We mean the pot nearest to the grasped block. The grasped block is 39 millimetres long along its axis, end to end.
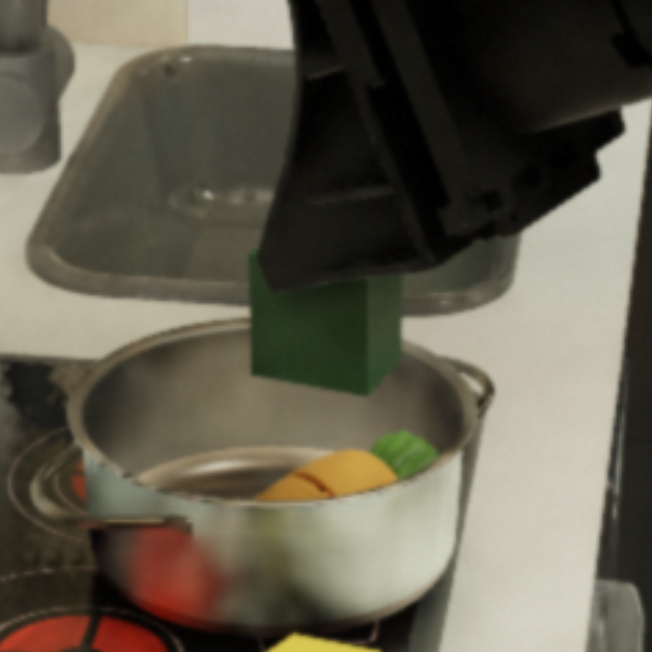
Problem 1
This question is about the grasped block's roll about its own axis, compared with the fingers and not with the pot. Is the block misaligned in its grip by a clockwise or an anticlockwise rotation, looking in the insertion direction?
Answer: Anticlockwise
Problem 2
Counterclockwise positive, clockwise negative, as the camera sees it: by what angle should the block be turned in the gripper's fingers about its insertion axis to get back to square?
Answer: -11°
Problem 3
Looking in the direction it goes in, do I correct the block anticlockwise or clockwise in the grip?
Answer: clockwise
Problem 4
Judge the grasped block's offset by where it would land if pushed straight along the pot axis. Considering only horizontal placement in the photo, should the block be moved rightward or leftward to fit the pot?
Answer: It should be moved leftward.
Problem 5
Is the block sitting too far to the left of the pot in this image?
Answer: No
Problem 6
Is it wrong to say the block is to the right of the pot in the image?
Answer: No
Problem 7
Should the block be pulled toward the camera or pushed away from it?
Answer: pushed
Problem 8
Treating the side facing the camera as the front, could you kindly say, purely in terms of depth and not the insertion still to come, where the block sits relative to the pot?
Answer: In front of it
